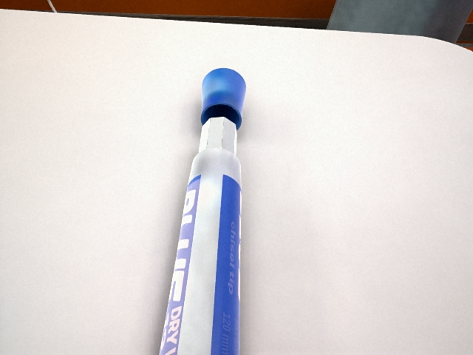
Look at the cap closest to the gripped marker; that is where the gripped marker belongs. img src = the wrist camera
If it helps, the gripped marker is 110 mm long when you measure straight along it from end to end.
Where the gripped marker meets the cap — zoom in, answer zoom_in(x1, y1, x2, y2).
zoom_in(150, 90, 310, 250)
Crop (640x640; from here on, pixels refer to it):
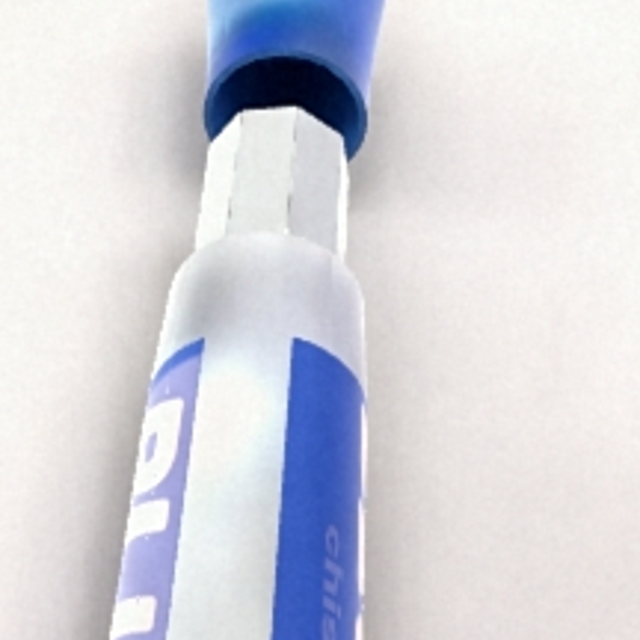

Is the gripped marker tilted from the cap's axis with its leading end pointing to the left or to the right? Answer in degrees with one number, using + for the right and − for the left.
0

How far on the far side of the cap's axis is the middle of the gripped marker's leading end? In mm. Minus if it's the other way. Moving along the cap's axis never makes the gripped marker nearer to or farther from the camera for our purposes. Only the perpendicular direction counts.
-1.6

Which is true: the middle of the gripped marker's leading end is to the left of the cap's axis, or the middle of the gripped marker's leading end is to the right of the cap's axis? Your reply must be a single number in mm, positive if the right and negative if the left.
-0.2

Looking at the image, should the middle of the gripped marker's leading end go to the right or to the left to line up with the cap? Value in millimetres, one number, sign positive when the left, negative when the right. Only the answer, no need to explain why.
-0.2
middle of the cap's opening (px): (285, 119)
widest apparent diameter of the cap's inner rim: 149 px
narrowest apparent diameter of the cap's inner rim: 120 px
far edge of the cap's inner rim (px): (279, 178)
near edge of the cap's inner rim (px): (291, 56)
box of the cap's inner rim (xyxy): [210, 55, 359, 178]
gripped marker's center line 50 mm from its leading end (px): (238, 613)
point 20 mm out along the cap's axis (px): (272, 254)
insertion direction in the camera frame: [0.03, -0.69, 0.72]
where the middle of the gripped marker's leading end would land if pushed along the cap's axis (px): (284, 105)
